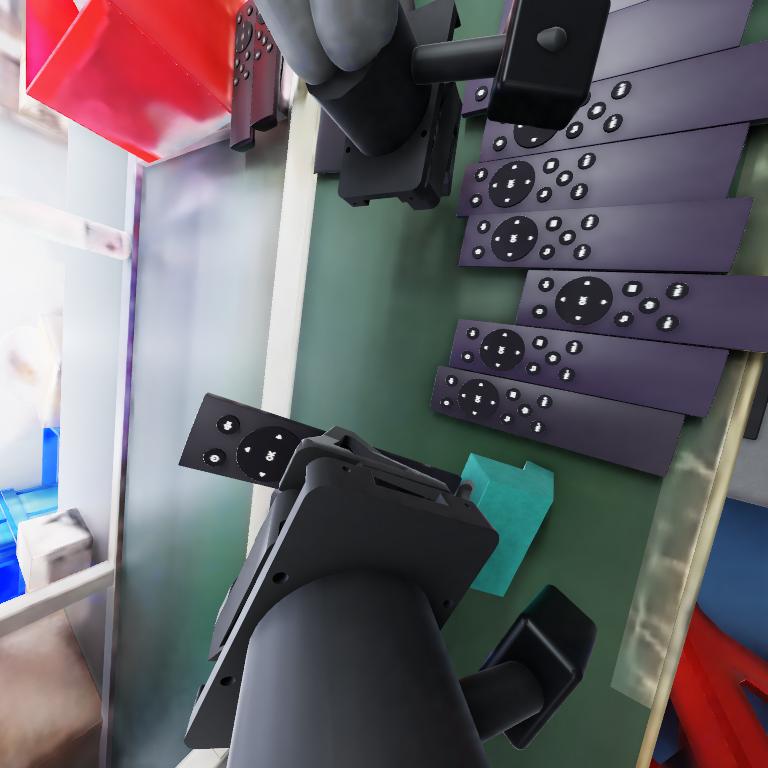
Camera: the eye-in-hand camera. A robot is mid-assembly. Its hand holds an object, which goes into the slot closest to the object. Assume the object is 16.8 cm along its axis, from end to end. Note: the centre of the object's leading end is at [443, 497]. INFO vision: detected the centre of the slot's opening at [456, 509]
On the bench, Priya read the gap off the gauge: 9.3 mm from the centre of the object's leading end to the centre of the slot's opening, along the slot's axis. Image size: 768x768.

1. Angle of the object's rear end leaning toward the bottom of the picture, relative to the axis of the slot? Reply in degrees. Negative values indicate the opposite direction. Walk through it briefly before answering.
Leading end at [443, 497]
50 mm back along its center line: [385, 480]
If it were straight, that would be at [379, 477]
The difference has a component of 1.0 px toward the bottom of the picture
At about 1.51 px/mm, that's 1.0 / 1.51 = 0.7 mm
Its rear end leans asin(0.7 / 50) = 1° that way, so its leading end points toward the top of the picture
Final answer: 1
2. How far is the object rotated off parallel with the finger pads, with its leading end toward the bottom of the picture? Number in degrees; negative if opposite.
0
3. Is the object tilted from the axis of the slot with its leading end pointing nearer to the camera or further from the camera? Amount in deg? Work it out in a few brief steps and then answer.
If it were straight, the object would be seen about 69° from end-on
It's seen about 52° from end-on
Its rear end leans 69 - 52 = 17° nearer to the camera, so its leading end points further from the camera
Final answer: 17° further
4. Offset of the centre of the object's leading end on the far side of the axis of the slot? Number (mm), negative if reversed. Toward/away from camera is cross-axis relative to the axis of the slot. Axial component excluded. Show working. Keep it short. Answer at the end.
Leading end at [443, 497], slot at [456, 509]
Gap along the axis ≈ 9.3 mm
Pushed straight in, it lands at [455, 500]
Its miss has a component of 2.6 px further from the camera
Scale that way ≈ 0.58 px/mm
Offset = 2.6 / 0.58 = 4.5 mm
Final answer: 4.5
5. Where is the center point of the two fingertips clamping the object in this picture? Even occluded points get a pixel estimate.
[328, 460]
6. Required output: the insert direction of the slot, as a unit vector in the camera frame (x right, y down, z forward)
[0.95, 0.31, 0.08]
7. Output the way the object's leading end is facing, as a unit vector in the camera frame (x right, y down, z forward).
[0.86, 0.37, 0.35]
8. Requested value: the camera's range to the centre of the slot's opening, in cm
23.3 cm
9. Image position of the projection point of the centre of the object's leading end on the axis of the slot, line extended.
[444, 506]
